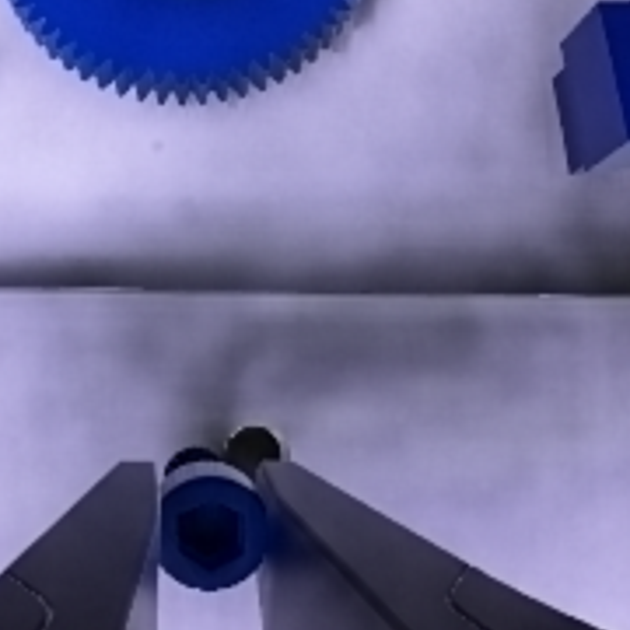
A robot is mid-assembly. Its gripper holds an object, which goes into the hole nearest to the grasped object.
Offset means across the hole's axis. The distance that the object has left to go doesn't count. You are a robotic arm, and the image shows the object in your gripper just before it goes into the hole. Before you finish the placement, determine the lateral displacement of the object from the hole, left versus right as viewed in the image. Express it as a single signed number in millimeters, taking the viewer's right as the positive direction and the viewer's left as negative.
-8.3 mm
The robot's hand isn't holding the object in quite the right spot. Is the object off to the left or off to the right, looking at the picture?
It's off to the left.
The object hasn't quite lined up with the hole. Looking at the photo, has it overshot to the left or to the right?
It has overshot to the left.
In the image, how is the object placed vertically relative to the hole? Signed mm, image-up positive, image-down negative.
-2.2 mm
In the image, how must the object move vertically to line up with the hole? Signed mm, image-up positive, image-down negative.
+2.2 mm
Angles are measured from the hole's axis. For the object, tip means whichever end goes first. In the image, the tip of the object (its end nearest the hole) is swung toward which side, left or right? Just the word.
left
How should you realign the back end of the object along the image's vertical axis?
Tilt it up
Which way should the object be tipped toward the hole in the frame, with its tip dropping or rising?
dropping
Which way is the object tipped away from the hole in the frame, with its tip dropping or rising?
rising
